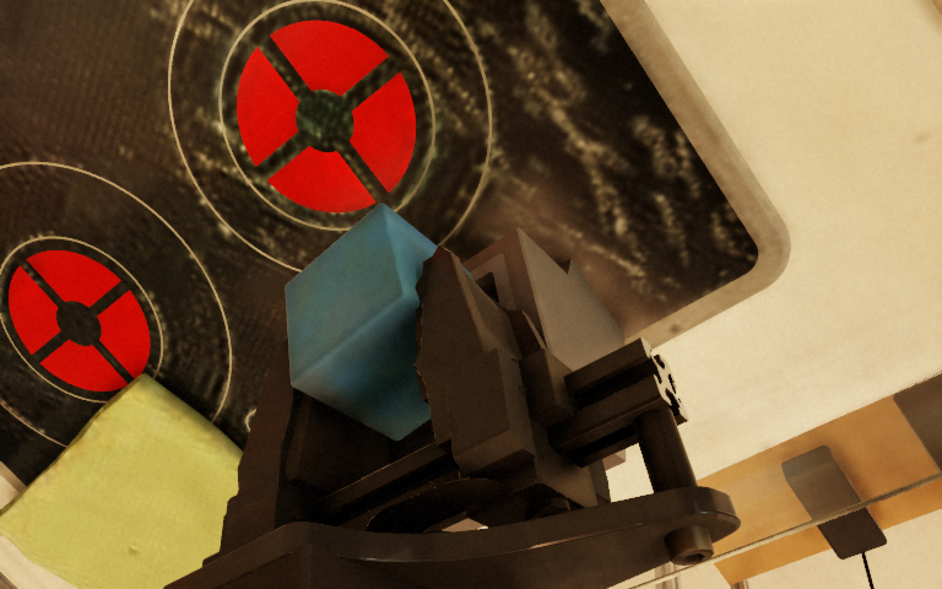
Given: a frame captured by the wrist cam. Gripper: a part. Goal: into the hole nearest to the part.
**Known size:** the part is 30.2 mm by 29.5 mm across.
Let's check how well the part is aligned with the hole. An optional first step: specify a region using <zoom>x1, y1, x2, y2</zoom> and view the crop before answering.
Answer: <zoom>220, 219, 590, 589</zoom>
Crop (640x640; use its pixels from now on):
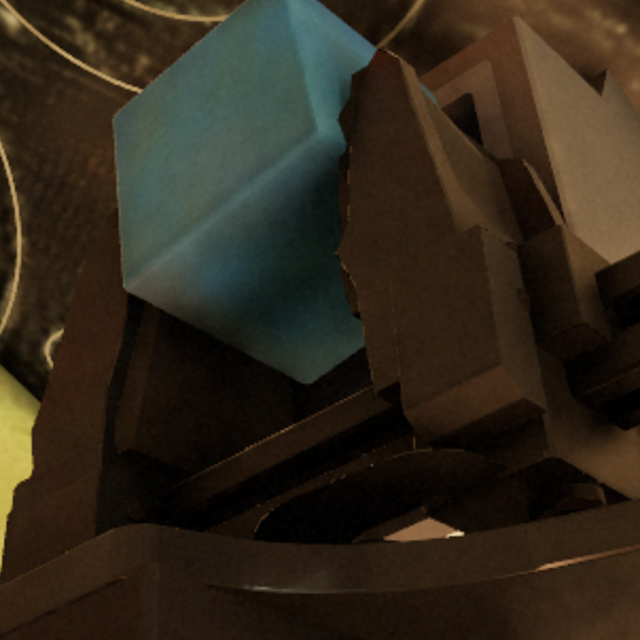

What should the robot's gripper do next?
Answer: Turn the part 8 deg clockwise, as seen from its tail end. Then push it straight in.

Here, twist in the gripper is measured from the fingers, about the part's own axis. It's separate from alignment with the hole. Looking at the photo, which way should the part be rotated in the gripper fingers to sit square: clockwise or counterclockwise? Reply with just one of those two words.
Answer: clockwise

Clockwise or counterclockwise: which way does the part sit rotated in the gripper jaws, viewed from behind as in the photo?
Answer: Counterclockwise

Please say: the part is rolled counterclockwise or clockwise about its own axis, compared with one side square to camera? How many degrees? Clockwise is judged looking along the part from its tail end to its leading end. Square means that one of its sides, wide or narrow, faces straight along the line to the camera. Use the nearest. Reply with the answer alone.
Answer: Clockwise, 29 deg

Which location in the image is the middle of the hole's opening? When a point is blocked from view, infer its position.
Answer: [389, 240]

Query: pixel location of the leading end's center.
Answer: [375, 236]

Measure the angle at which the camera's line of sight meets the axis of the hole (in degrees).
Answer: 49 deg

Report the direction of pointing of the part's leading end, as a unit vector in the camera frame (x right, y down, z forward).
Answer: [0.61, 0.48, 0.63]

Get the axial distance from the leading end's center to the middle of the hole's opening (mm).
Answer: 2.3 mm

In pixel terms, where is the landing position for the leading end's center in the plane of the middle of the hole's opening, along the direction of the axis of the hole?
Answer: [387, 244]

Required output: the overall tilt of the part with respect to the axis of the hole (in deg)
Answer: 0 deg
